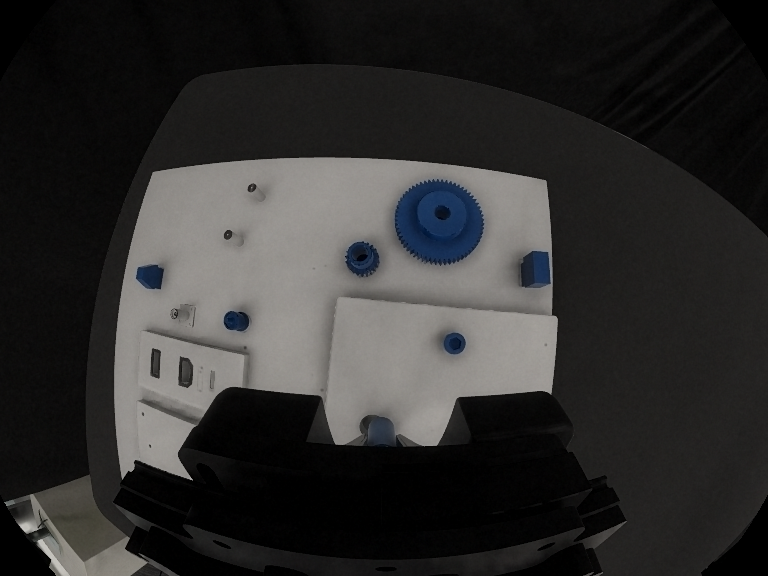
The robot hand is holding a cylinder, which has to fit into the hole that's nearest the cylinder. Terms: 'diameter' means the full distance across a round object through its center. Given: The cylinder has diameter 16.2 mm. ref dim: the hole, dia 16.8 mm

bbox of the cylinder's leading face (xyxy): [368, 416, 394, 440]
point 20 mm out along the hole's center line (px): (369, 437)
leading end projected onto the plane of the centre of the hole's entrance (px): (381, 427)
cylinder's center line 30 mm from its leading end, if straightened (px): (377, 444)
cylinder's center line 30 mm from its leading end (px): (381, 445)
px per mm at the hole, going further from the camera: 1.4
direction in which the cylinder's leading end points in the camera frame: [-0.01, 0.16, 0.99]
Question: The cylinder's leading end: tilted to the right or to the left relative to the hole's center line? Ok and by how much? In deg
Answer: left, 3.8°
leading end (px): (381, 428)
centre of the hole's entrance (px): (372, 427)
